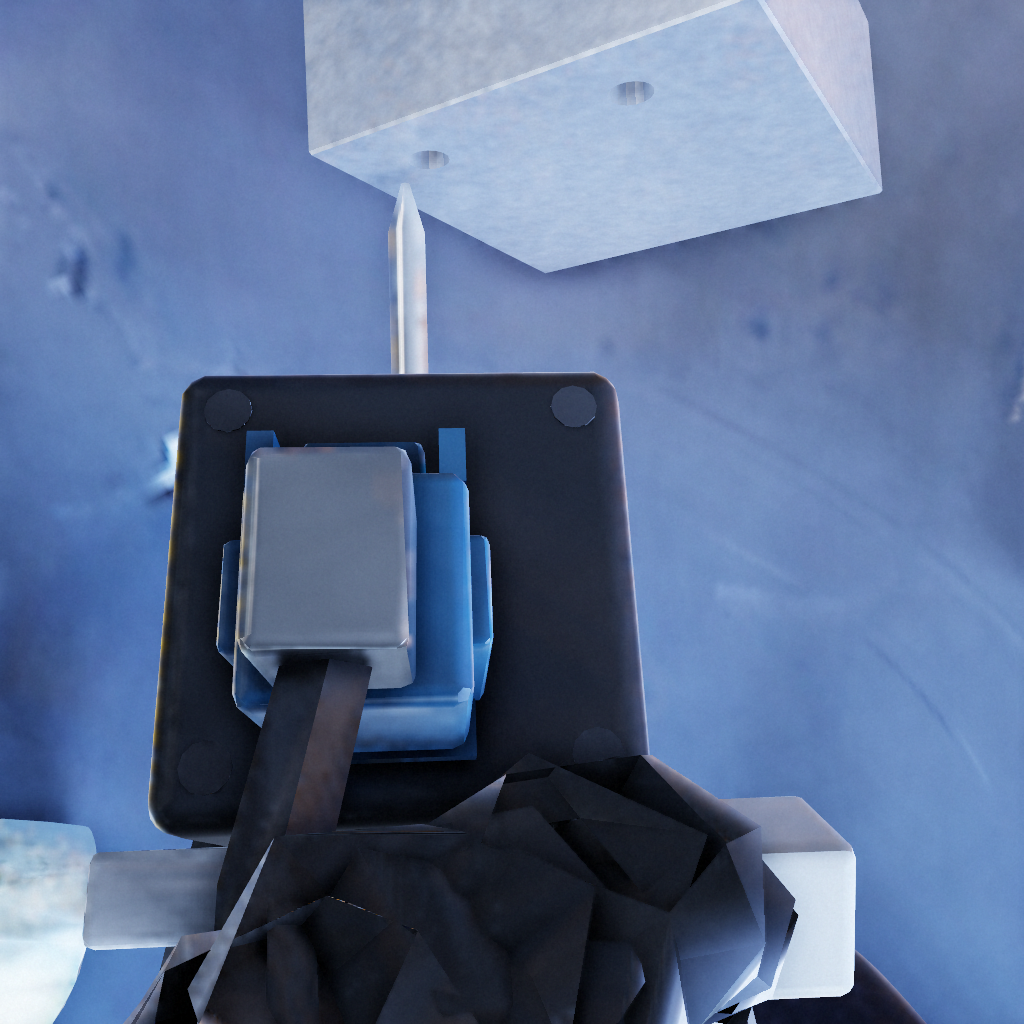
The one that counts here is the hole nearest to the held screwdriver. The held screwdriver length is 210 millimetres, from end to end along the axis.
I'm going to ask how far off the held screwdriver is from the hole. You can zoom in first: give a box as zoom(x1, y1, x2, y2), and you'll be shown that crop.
zoom(300, 130, 490, 320)
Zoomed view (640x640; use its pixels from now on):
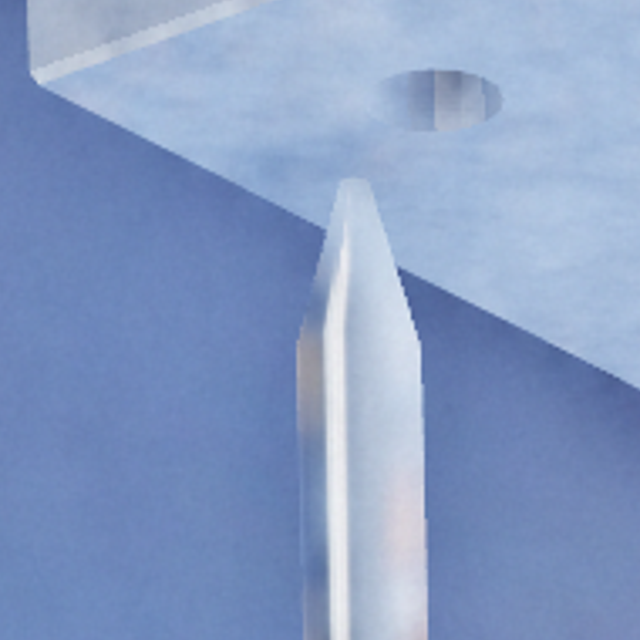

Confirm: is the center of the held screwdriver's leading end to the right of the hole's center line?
no

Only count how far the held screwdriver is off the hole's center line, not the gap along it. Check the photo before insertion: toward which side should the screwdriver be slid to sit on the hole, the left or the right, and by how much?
The right, 4.0 mm

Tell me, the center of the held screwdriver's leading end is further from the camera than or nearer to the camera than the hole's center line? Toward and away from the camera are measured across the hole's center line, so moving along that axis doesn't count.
further

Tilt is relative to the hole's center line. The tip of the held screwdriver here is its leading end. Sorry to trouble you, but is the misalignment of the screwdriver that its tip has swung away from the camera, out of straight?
No

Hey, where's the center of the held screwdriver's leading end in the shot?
(354, 182)

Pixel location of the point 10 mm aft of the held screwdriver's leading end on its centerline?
(358, 386)

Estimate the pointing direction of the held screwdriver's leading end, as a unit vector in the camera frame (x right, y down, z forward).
[-0.02, -1.00, 0.04]

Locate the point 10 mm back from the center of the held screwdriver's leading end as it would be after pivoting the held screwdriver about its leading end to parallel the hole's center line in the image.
(363, 384)

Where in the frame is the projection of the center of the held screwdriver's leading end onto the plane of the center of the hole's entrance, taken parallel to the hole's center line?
(352, 131)
